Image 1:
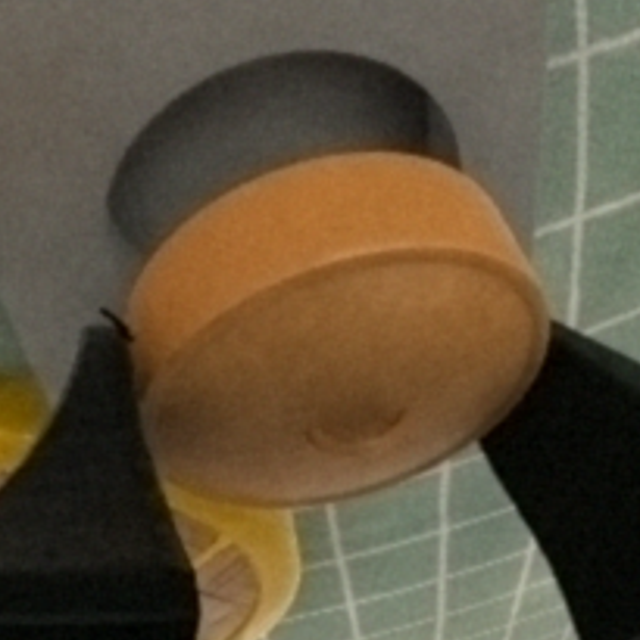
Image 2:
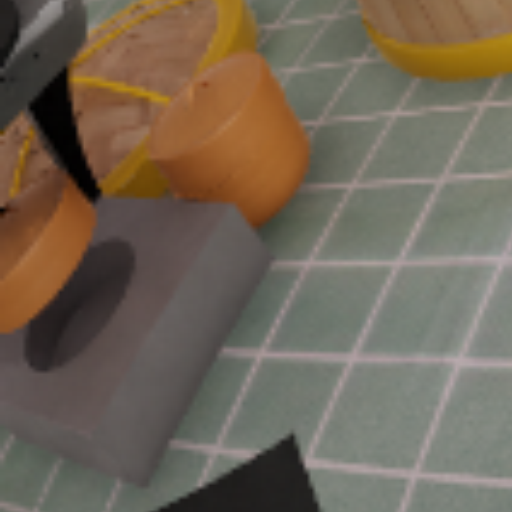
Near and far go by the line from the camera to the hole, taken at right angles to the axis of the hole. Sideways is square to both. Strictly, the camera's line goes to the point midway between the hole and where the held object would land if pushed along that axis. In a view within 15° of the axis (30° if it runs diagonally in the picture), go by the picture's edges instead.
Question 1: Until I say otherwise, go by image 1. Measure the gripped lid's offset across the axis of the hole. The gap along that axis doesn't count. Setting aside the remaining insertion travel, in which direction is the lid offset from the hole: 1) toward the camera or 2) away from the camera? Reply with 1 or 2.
2
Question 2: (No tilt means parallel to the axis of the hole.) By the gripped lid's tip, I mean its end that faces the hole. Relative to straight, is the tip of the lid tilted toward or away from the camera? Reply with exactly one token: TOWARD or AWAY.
TOWARD
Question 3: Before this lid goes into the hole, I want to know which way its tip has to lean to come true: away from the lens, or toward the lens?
Away from the lens
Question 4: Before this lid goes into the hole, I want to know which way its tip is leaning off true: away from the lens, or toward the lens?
Toward the lens
